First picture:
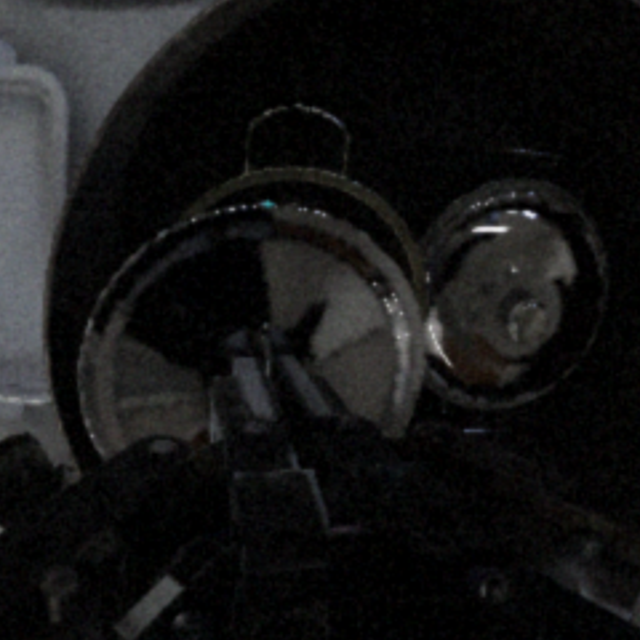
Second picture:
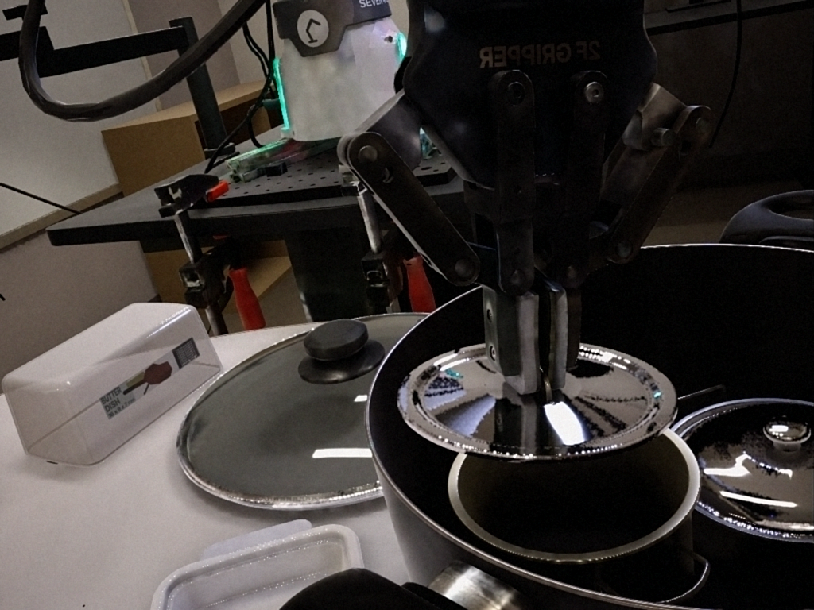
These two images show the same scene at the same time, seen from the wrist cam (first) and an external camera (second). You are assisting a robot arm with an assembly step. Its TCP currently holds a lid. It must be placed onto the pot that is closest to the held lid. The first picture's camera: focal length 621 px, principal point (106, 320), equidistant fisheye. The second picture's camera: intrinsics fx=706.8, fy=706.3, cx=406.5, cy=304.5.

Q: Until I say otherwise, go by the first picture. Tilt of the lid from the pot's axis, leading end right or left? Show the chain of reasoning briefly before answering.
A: Leading end at (258, 380)
10 mm back along its center line: (264, 396)
If it were straight, that would be at (258, 398)
The difference has a component of 5.8 px right
At about 3.74 px/mm, that's 5.8 / 3.74 = 1.6 mm
Its rear end leans asin(1.6 / 10) = 9° that way, so its leading end points left
So: left
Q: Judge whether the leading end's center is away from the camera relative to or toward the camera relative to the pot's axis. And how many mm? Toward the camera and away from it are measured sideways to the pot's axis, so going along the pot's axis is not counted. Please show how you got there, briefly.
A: The first picture: leading end at (258, 380), pot at (289, 312)
The second picture: leading end at (532, 394), pot at (568, 470)
Let g be the gap along the axis, d the offset away from the first picture's camera, and s the offset to the right in the first picture
s ≈ -12.0 mm
In the first picture it looks 17.0 mm out along the axis: 0.39 g + 0.92 d + 0.07 s = 17.0
In the second picture it looks 27.9 mm out along the axis: 0.79 g - 0.51 d + 0.33 s = 27.9
Solving: g = 41.5 mm, d = 1.8 mm
So: away, 1.8 mm
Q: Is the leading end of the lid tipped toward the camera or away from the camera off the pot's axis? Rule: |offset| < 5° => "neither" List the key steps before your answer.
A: If it were straight, the lid would be seen about 29° from end-on
It's seen about 28° from end-on
Its rear end leans 29 - 28 = 1° toward the camera, so its leading end points away from the camera
So: neither
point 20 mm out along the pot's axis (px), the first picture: (293, 337)
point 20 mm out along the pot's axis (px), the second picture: (562, 428)
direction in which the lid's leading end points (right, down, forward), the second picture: [0.07, 0.95, 0.30]
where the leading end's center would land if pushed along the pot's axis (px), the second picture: (545, 484)
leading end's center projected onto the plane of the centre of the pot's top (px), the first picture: (254, 320)
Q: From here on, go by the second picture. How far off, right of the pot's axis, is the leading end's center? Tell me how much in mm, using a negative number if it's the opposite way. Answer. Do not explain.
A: -9.4
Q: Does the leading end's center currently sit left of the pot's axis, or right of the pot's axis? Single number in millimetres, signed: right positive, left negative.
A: -9.4
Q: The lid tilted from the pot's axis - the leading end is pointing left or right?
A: left
